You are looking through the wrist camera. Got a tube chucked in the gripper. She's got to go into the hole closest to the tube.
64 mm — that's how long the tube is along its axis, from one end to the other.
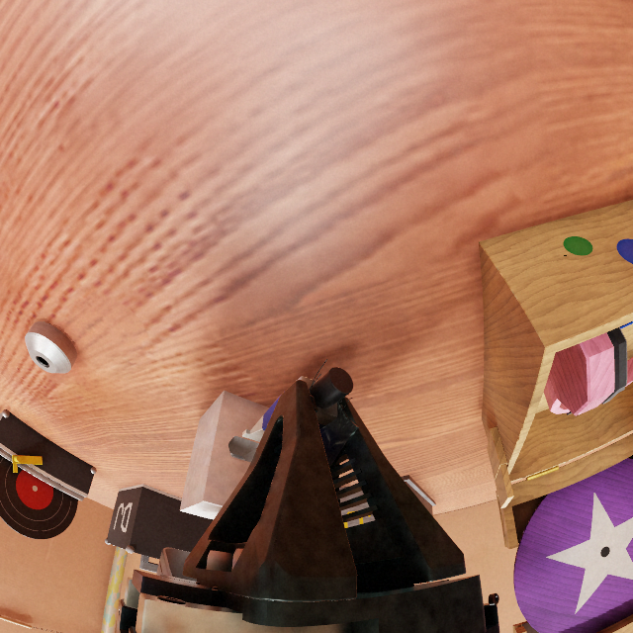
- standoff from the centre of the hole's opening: 22.6 mm
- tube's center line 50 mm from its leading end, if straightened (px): [321, 399]
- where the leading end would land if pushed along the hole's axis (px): [244, 453]
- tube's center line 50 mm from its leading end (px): [319, 397]
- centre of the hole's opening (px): [247, 450]

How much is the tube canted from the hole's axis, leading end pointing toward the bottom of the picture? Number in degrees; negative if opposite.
+1
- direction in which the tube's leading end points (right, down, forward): [-0.56, 0.61, 0.56]
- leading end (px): [262, 440]

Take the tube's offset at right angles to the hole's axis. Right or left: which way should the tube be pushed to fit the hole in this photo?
It should be pushed to the right.

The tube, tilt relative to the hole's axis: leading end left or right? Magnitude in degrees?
right, 1°
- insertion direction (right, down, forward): [-0.57, 0.59, 0.57]

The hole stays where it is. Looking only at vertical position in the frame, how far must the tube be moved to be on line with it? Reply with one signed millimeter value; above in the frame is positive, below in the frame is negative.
+2.1 mm

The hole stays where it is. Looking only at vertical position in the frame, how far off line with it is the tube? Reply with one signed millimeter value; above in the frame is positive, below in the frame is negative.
-2.1 mm
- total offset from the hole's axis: 2.8 mm
